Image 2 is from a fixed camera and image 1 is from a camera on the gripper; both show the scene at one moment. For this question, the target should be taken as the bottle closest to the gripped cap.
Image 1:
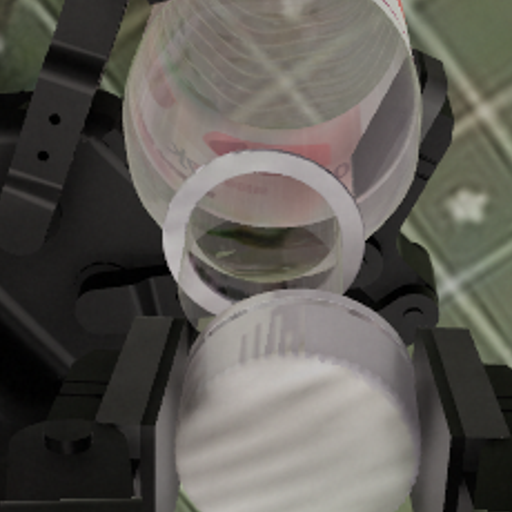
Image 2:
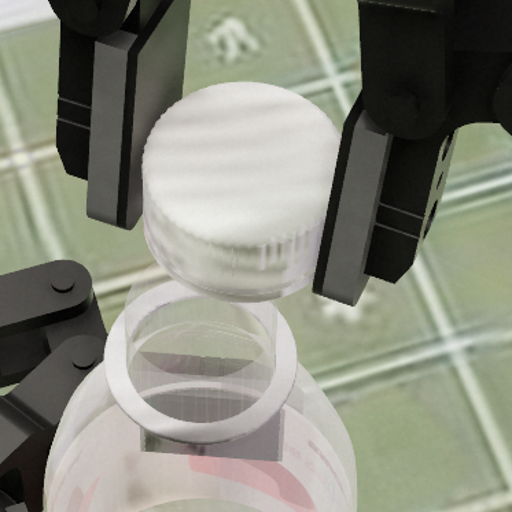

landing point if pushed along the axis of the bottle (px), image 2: (238, 360)
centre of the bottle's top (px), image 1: (263, 243)
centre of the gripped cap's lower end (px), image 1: (299, 388)
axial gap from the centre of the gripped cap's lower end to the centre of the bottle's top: 0.043 m
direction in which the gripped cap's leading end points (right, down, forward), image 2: [-0.05, 0.52, 0.85]
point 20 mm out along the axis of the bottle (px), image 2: (201, 294)
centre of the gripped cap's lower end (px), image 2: (243, 220)
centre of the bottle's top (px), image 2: (201, 357)

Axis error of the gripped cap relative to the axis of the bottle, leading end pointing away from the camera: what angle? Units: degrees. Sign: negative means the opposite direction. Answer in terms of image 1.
1.0
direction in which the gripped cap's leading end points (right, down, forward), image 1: [0.07, -0.49, 0.87]

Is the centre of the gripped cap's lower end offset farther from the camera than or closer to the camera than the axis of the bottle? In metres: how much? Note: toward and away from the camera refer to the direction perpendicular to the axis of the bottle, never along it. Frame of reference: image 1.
closer, 0.002 m

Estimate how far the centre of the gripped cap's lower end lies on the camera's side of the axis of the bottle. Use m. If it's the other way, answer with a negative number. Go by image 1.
0.002
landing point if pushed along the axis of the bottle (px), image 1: (301, 234)

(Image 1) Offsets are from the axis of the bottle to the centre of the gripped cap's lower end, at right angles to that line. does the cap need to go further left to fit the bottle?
yes
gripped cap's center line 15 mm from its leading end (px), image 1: (297, 456)
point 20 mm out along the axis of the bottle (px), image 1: (259, 308)
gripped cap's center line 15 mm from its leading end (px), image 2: (245, 162)
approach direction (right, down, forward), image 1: [0.06, -0.51, 0.86]
